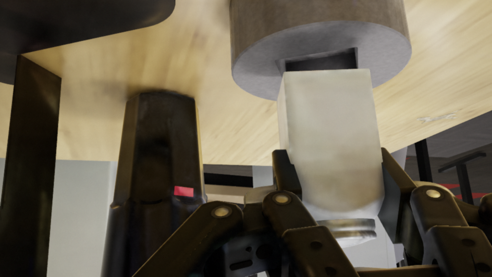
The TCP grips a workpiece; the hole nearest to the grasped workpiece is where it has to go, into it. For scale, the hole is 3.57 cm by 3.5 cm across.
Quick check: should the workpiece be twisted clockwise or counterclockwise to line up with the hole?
counterclockwise
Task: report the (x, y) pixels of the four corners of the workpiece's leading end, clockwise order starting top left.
(283, 70), (370, 67), (348, 98), (276, 101)
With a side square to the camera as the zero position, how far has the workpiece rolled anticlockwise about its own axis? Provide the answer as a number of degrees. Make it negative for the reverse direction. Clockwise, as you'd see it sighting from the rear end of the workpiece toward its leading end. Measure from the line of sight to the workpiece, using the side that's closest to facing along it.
-13
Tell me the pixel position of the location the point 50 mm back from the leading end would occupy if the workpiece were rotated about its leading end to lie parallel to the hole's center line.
(330, 201)
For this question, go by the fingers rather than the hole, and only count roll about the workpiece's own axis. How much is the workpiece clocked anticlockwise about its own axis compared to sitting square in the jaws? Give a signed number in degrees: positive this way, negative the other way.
-2
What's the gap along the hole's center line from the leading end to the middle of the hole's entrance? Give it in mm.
12.6 mm
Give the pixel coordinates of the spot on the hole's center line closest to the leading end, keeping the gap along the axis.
(321, 95)
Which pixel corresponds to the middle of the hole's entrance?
(318, 70)
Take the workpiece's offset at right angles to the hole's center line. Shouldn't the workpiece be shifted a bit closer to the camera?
No
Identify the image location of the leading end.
(319, 86)
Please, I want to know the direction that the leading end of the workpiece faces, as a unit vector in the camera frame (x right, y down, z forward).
[-0.05, -0.96, 0.27]
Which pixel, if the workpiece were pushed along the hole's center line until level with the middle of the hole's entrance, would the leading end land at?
(316, 59)
